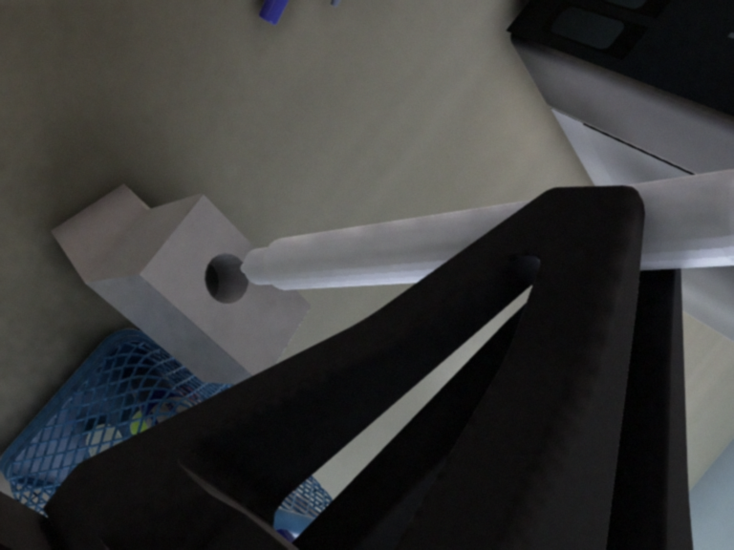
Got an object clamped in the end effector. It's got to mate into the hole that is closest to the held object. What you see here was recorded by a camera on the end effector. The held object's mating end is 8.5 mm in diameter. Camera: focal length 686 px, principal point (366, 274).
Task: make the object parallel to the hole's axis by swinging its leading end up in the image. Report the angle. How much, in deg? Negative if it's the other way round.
-1.2
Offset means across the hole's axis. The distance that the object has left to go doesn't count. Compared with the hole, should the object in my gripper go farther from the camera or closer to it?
It should go farther from the camera.
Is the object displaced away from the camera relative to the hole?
No
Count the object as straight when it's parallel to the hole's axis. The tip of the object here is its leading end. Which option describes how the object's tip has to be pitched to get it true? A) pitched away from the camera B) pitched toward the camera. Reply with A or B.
B
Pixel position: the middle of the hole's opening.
(227, 278)
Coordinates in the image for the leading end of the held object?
(242, 268)
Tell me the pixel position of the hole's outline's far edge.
(248, 275)
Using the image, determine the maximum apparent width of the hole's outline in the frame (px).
50
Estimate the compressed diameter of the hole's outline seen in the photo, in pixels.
43
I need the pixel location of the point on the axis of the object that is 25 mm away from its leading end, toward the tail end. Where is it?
(303, 262)
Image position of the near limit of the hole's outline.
(204, 281)
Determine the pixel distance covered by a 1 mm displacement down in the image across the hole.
3.8
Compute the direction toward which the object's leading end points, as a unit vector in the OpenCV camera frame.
[-0.67, 0.05, 0.75]
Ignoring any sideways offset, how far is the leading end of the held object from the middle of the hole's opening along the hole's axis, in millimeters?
13.2 mm
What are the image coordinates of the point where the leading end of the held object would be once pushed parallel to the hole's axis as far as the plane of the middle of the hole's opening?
(214, 272)
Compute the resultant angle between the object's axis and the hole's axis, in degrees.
2.7
